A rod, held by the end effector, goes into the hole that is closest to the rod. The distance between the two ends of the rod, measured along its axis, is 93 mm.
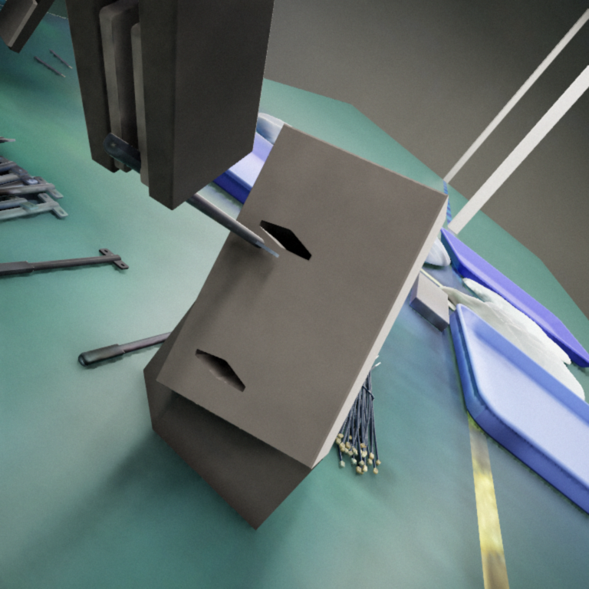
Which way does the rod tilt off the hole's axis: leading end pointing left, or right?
Right
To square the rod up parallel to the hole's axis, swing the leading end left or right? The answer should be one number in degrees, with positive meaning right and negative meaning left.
-3
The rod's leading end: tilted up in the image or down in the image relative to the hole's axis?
Down
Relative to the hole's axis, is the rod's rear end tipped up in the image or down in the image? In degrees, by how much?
2 degrees up
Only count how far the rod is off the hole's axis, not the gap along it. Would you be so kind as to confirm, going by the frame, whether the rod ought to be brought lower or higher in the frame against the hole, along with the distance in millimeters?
Higher, 1.5 mm
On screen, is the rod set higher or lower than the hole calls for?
lower
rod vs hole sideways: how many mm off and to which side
8.9 mm, left
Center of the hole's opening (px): (285, 238)
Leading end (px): (258, 242)
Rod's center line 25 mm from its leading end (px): (232, 225)
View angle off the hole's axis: 16 degrees
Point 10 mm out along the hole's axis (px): (279, 232)
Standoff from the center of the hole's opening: 2.4 mm
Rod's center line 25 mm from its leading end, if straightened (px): (237, 227)
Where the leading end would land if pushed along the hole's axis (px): (260, 243)
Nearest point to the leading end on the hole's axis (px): (284, 237)
